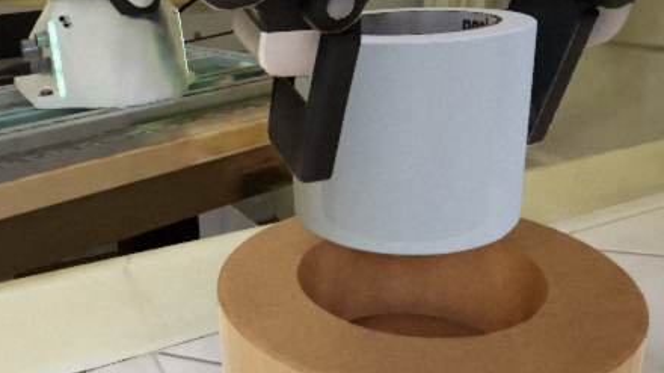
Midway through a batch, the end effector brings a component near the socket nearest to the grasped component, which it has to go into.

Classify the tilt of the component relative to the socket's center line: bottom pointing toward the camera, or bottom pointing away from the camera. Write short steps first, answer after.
If it were straight, the component would be seen about 69° from end-on
It's seen about 67° from end-on
Its back end leans 69 - 67 = 2° toward the camera, so its bottom points away from the camera
Answer: Away

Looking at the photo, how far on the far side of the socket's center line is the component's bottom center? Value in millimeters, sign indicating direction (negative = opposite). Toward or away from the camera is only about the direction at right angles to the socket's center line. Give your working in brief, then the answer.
Bottom at [403, 207], socket at [417, 271]
Gap along the axis ≈ 9.9 mm
Pushed straight in, it lands at [402, 241]
Its miss has a component of 29.3 px away from the camera
Scale that way ≈ 1.7 px/mm
Offset = 29.3 / 1.7 = 17.2 mm
Answer: +17.2

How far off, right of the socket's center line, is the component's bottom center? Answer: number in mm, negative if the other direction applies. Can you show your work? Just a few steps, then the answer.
Bottom at [403, 207], socket at [417, 271]
Gap along the axis ≈ 9.9 mm
Pushed straight in, it lands at [402, 241]
Its miss has a component of 16.1 px left
Scale that way ≈ 4.04 px/mm
Offset = 16.1 / 4.04 = 4.0 mm
Answer: -4.0

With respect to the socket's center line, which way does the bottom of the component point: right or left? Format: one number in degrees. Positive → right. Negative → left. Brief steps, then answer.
Bottom at [403, 207]
30 mm back along its center line: [405, 94]
If it were straight, that would be at [406, 93]
The difference has a component of 1.3 px left
At about 4.16 px/mm, that's 1.3 / 4.16 = 0.3 mm
Its back end leans asin(0.3 / 30) = 1° that way, so its bottom points right
Answer: +1
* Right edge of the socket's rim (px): [547, 279]
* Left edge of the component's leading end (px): [295, 203]
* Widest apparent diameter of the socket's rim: 252 px
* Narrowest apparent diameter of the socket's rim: 112 px
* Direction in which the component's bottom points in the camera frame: [0.06, 0.93, 0.36]
